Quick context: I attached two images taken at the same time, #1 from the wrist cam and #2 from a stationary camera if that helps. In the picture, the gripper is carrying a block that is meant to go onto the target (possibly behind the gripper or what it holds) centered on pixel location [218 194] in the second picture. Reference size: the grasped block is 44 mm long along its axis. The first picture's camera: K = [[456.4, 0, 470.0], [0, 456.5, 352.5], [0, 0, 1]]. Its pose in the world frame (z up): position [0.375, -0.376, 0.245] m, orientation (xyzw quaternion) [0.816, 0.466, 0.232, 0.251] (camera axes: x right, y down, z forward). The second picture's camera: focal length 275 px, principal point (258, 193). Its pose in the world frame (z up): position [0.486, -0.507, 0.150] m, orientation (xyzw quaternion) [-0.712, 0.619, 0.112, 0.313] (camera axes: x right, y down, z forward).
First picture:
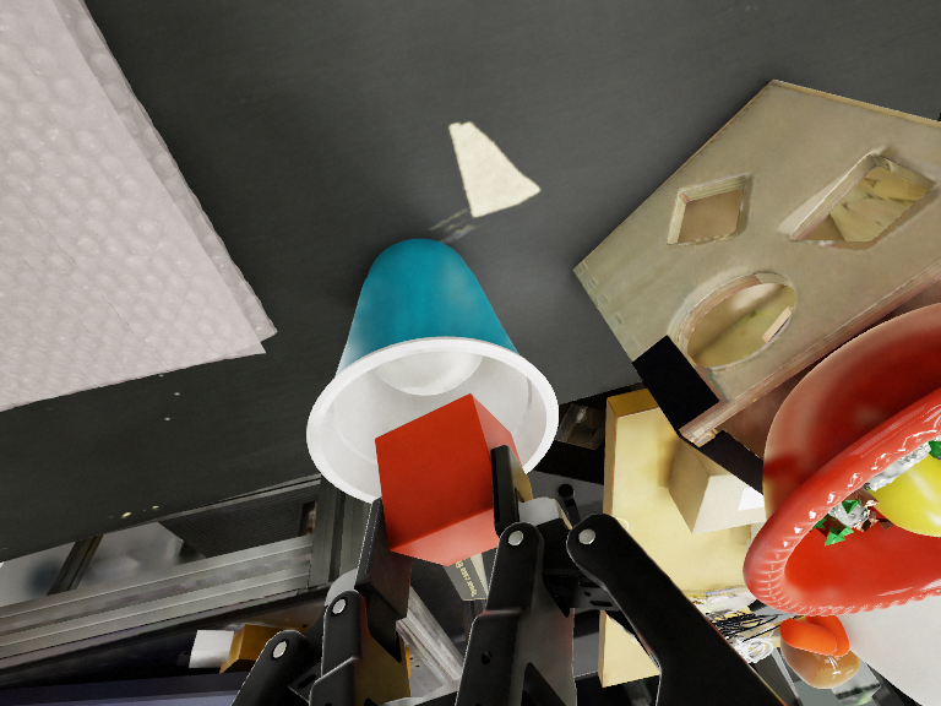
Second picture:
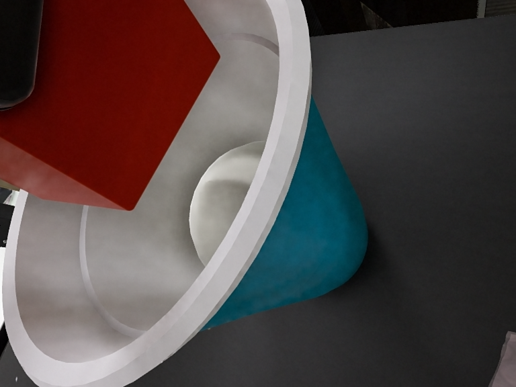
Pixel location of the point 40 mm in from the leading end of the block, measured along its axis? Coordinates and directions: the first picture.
(468, 528)

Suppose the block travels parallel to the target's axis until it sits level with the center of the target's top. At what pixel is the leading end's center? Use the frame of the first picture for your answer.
(439, 378)

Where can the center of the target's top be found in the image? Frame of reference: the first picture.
(429, 373)

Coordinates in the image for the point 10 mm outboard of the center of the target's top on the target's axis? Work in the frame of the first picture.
(431, 387)

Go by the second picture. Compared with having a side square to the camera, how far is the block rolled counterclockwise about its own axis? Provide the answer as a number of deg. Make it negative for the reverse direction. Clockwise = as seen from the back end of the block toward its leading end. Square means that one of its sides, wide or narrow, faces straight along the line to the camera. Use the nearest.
25

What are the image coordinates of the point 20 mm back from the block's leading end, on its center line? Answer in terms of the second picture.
(51, 67)

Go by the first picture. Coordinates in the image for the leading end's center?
(446, 434)

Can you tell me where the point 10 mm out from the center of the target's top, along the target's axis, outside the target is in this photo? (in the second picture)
(197, 185)

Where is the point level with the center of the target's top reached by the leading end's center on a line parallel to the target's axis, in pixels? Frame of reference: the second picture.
(218, 179)

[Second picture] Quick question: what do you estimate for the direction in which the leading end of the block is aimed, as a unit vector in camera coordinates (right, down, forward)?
[0.48, 0.52, 0.71]

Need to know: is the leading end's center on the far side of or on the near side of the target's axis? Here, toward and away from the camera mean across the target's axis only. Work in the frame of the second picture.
Far side

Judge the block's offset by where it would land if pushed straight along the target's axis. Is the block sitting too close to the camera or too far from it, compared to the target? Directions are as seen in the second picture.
Too far

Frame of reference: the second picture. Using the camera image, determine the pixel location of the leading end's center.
(129, 132)

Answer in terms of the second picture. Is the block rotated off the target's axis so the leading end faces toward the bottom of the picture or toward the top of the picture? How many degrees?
Down, 13 degrees

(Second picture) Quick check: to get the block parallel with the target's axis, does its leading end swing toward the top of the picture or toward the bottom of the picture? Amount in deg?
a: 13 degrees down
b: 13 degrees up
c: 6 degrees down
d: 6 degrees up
b

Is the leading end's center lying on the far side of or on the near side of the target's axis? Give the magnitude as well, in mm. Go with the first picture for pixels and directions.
Far side, 5 mm
